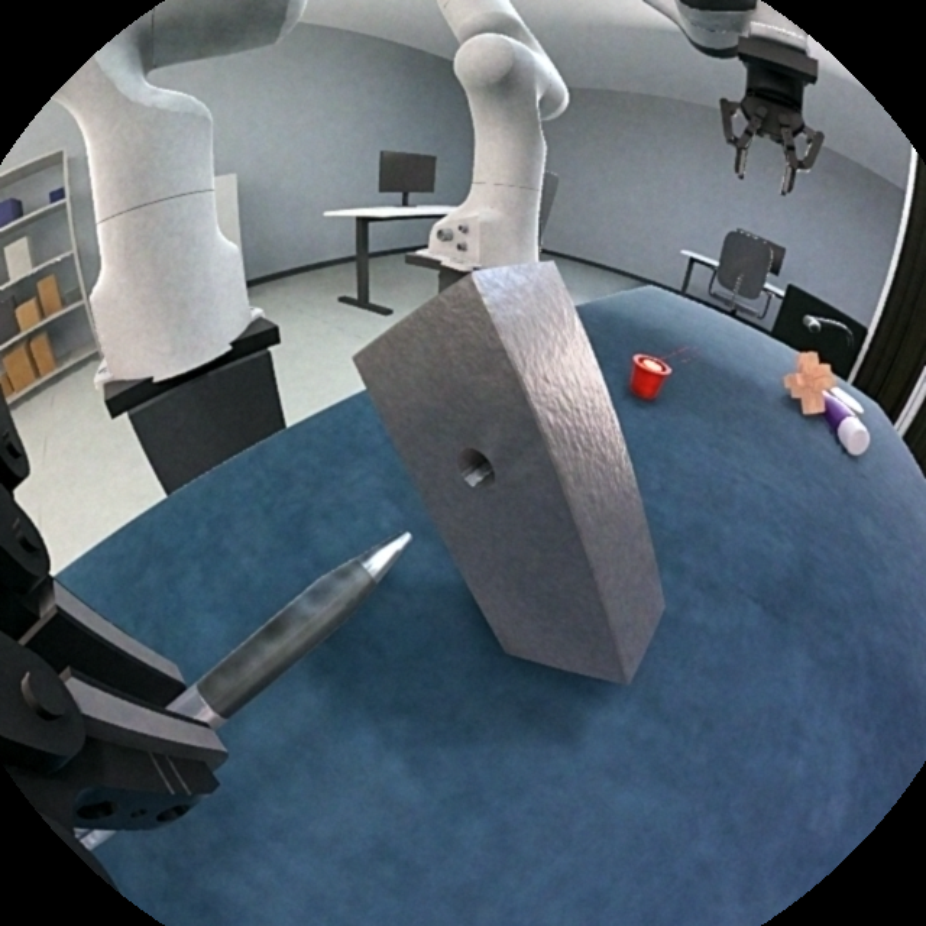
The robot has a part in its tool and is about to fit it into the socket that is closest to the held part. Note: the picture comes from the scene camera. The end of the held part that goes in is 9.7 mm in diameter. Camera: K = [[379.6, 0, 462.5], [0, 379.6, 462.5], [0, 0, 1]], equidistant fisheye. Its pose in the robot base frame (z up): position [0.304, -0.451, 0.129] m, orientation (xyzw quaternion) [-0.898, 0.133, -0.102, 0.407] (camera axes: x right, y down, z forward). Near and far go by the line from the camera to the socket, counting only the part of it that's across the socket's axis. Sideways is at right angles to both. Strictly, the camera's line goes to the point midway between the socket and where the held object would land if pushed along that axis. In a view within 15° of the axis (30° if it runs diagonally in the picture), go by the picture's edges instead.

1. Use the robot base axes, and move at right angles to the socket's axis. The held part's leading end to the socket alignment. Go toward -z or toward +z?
+z
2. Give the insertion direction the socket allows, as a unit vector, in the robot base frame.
[0.85, 0.53, 0.00]
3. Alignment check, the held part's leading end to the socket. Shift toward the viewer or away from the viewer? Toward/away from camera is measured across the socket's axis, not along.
Toward
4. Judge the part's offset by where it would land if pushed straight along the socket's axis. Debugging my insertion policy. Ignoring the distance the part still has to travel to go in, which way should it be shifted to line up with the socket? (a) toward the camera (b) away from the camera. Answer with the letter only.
a
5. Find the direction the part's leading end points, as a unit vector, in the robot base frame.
[0.85, 0.51, 0.11]
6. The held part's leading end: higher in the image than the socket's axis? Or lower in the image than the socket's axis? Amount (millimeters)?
2 mm lower
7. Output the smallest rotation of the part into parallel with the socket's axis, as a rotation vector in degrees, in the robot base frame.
[-3, 5, 1]
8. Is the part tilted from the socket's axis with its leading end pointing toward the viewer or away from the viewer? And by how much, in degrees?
6° toward
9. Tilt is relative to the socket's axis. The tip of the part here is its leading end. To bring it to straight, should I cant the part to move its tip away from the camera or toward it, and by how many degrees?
Tip away from the camera, 6°
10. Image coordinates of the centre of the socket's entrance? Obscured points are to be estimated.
(475, 469)
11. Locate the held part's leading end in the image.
(407, 534)
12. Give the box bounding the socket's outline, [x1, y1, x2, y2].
[457, 447, 495, 489]
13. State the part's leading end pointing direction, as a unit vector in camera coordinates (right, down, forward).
[0.65, -0.54, 0.54]
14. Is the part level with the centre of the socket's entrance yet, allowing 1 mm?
No
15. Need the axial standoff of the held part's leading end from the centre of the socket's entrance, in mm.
19
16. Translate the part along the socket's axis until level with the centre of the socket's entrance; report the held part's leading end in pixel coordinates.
(462, 490)
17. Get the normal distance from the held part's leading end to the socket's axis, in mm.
9
